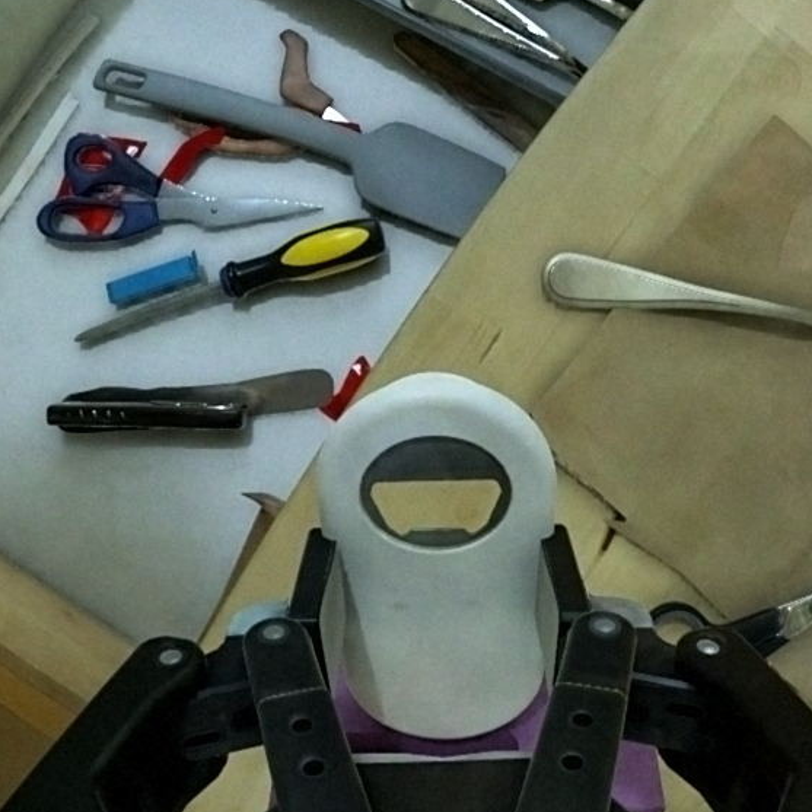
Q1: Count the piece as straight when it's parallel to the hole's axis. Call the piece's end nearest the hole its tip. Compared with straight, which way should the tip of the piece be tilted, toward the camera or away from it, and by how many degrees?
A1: Away from the camera, 5°
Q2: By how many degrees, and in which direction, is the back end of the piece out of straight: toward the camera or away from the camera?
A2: 5°, away from the camera
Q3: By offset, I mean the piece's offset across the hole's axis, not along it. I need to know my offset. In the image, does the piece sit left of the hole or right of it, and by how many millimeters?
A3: Right of it, 7.3 mm
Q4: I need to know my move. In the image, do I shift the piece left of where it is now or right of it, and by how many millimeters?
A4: Left of it, 7.3 mm
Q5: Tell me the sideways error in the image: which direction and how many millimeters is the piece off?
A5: Right, 7.3 mm
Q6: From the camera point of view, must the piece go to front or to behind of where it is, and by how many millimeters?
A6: To front, 4.7 mm
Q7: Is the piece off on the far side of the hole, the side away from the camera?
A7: Yes
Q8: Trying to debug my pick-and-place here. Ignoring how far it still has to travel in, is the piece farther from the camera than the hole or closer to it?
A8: Farther
